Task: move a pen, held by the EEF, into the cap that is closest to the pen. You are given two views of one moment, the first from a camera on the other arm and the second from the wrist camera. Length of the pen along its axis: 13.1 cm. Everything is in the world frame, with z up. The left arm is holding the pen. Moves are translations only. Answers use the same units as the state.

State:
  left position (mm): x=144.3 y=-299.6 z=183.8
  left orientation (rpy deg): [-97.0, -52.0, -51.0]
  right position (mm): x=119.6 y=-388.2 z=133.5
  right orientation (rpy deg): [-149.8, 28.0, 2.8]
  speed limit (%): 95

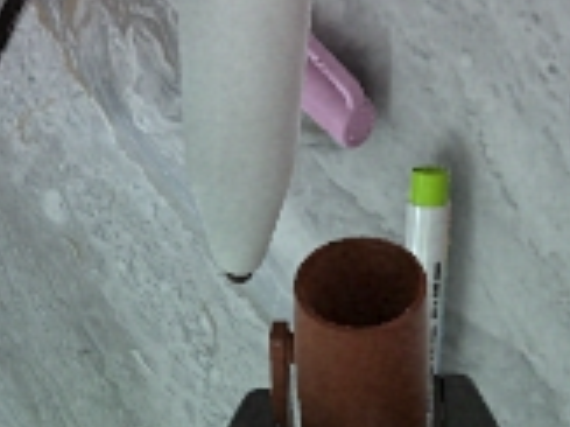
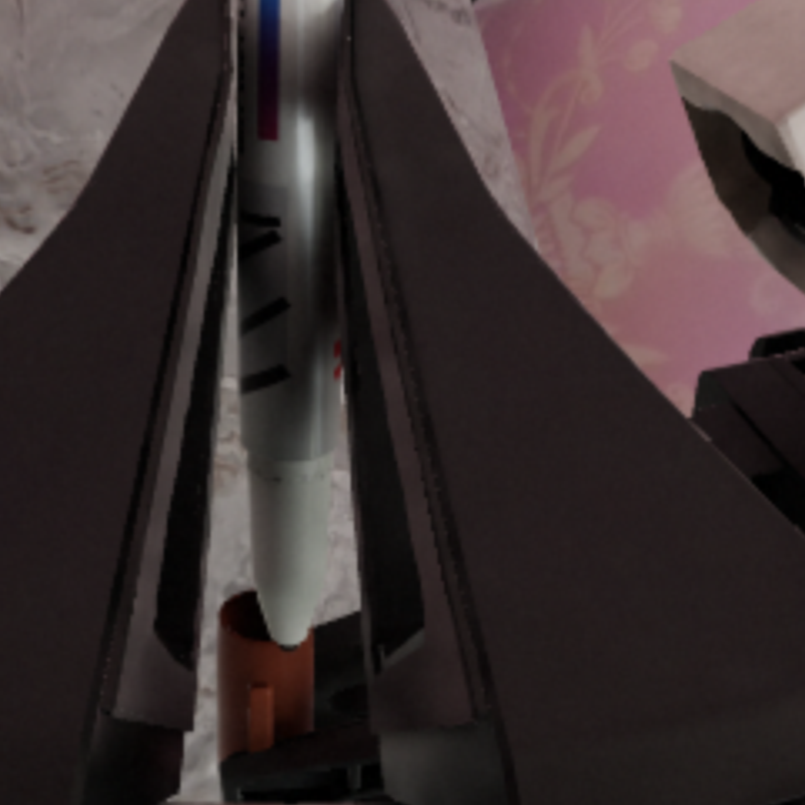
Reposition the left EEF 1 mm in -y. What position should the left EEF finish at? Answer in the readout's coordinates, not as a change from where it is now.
x=144.3 y=-300.6 z=183.8
